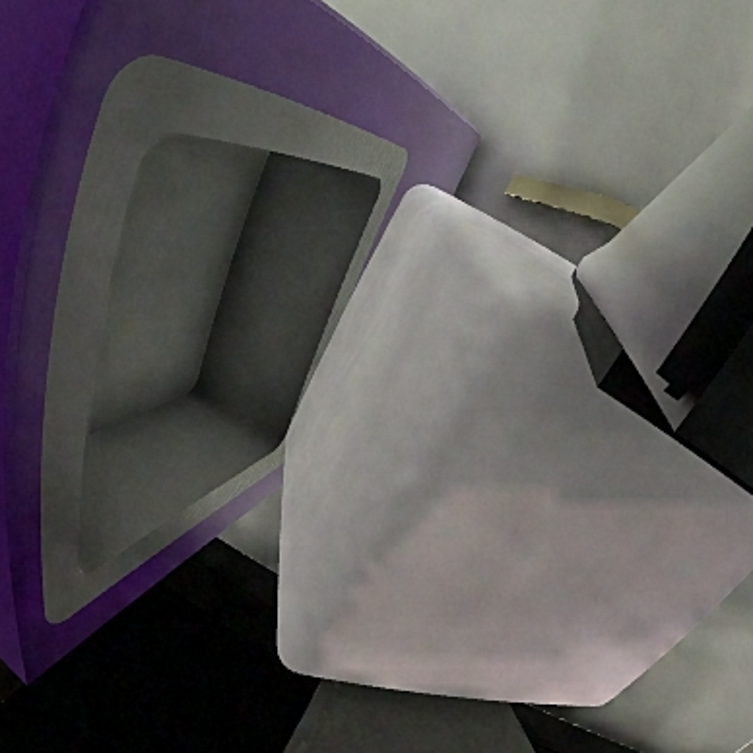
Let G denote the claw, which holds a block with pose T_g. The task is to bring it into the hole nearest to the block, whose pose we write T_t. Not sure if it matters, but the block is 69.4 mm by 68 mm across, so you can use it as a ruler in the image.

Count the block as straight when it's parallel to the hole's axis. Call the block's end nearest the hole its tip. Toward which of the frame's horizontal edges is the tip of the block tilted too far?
Toward the bottom edge
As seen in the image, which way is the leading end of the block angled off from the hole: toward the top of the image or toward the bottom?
bottom
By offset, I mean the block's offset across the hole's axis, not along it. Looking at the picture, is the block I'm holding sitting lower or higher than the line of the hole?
higher
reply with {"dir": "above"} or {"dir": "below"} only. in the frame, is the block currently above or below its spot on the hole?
{"dir": "above"}
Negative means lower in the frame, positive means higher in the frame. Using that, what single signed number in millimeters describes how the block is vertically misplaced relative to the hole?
+2.9 mm
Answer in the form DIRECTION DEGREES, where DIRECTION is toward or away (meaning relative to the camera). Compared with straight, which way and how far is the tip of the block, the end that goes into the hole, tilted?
toward 30
